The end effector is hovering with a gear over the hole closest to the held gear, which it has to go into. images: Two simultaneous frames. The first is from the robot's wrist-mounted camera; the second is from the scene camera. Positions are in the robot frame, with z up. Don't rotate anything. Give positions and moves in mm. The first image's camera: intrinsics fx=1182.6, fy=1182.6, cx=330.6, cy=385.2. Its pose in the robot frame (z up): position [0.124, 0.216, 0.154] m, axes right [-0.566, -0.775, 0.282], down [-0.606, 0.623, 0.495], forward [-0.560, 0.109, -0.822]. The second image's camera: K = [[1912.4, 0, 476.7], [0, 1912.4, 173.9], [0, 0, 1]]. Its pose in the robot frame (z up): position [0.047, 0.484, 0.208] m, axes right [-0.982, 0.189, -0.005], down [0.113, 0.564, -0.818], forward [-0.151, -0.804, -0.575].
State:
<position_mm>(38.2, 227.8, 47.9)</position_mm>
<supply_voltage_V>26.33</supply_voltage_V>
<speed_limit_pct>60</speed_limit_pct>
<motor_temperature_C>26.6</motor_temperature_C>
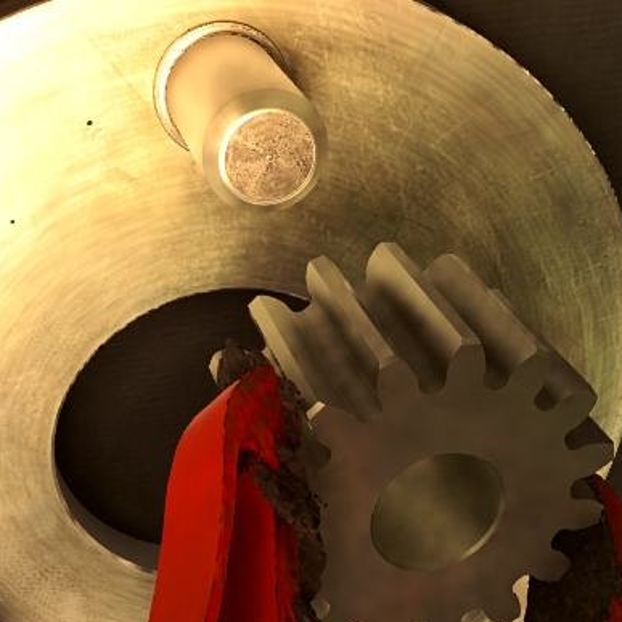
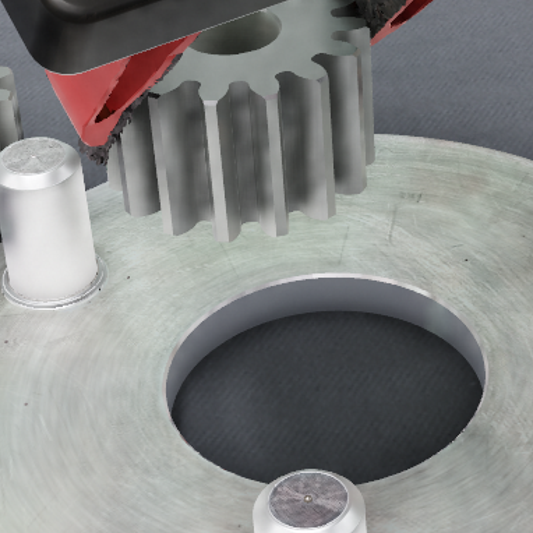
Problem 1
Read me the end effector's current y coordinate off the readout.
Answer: 227.8 mm

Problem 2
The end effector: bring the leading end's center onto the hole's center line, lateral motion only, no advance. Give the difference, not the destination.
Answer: (-9.3, 23.0, 0.0)
